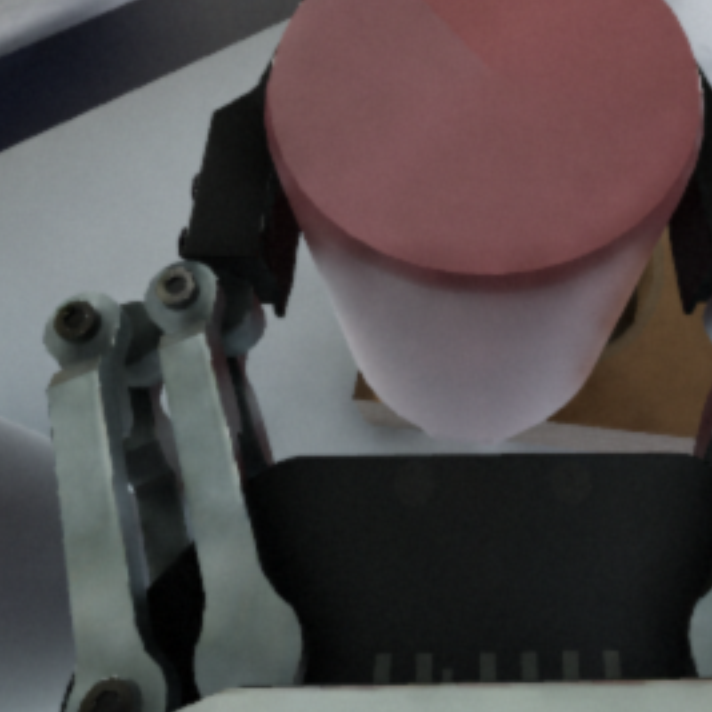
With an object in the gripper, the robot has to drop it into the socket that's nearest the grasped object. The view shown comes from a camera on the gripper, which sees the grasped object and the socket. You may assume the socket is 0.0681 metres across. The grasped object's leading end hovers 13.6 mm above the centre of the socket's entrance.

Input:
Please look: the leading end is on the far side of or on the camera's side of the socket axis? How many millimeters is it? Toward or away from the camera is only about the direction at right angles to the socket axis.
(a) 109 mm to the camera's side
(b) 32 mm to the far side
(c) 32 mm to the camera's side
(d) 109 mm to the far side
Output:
c

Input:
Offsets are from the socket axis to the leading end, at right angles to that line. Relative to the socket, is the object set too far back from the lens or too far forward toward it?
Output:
Too far forward toward the lens, 32 mm.

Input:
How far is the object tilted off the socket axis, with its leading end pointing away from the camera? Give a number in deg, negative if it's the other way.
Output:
-0.2

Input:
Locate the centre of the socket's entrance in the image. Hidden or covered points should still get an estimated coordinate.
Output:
(547, 252)

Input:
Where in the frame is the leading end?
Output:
(475, 331)

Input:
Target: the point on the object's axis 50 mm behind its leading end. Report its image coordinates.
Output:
(477, 267)

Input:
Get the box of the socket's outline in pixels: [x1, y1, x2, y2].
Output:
[442, 159, 654, 360]

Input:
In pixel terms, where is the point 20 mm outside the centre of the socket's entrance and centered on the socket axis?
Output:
(552, 227)

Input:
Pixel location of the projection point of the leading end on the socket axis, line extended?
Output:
(550, 235)

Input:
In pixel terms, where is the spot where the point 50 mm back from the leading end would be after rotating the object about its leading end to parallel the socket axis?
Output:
(475, 267)

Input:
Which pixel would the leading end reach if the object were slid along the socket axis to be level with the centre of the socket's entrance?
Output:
(475, 344)
